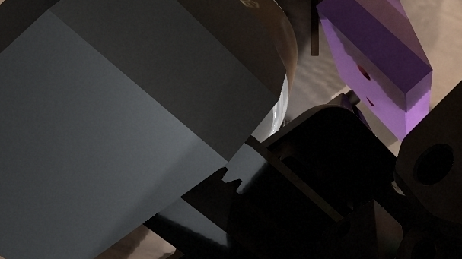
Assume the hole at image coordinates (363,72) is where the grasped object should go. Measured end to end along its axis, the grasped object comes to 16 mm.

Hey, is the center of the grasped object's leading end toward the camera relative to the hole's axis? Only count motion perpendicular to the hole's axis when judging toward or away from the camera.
Yes
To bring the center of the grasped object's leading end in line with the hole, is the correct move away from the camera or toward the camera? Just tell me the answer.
Away
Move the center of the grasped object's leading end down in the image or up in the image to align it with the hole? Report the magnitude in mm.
Up, 5.4 mm
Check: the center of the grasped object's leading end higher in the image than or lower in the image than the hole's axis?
Lower
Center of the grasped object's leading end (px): (356, 94)
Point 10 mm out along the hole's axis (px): (348, 86)
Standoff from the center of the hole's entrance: 12.3 mm
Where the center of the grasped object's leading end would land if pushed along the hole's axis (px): (377, 76)
